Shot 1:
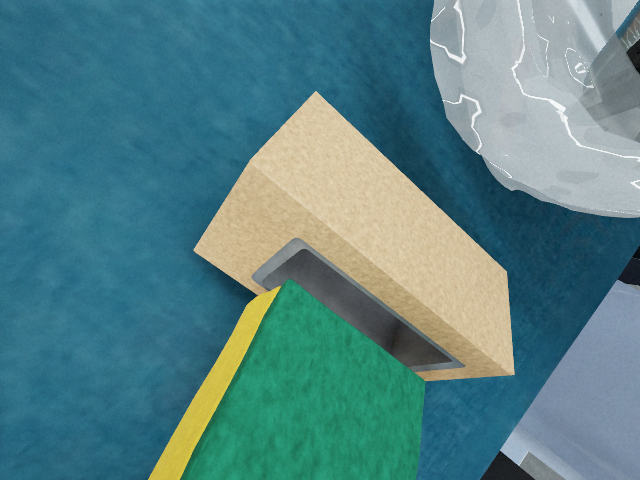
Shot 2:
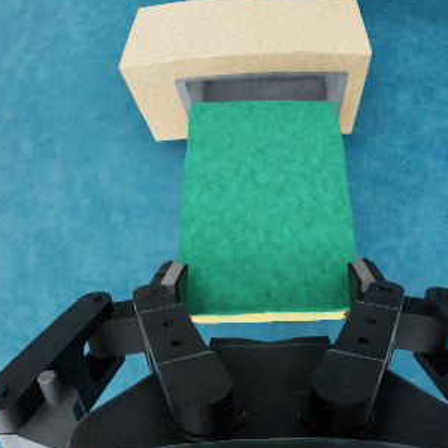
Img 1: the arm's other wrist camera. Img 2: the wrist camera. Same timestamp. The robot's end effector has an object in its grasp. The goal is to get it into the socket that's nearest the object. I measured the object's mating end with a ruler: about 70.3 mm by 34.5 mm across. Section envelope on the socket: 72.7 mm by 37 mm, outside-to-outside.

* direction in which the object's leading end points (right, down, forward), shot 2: [-0.02, -0.95, 0.31]
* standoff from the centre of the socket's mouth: 6.5 mm
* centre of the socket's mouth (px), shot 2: (262, 100)
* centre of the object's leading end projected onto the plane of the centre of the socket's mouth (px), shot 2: (263, 110)
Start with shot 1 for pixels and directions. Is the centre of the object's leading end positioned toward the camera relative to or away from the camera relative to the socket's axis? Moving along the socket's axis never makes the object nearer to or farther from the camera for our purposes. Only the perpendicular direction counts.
away
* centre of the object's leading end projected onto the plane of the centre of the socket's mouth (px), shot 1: (340, 323)
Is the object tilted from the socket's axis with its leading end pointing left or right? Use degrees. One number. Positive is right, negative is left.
-1
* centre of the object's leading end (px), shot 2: (263, 119)
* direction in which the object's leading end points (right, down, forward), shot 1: [0.33, -0.69, 0.64]
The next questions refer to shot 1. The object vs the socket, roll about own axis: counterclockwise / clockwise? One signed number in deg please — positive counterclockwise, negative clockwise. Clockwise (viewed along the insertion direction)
-3
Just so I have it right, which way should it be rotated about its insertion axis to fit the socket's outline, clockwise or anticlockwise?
Anticlockwise
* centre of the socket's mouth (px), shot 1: (352, 320)
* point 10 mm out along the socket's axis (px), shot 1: (344, 343)
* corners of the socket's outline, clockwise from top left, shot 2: (183, 80), (338, 74), (330, 121), (198, 126)
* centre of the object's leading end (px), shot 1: (335, 337)
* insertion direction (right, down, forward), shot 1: [0.34, -0.69, 0.64]
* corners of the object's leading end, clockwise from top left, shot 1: (248, 298), (291, 274), (426, 377), (366, 381)
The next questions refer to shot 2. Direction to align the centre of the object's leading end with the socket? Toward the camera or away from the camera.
toward
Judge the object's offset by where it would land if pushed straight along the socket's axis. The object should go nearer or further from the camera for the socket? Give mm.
Nearer, 7.4 mm.
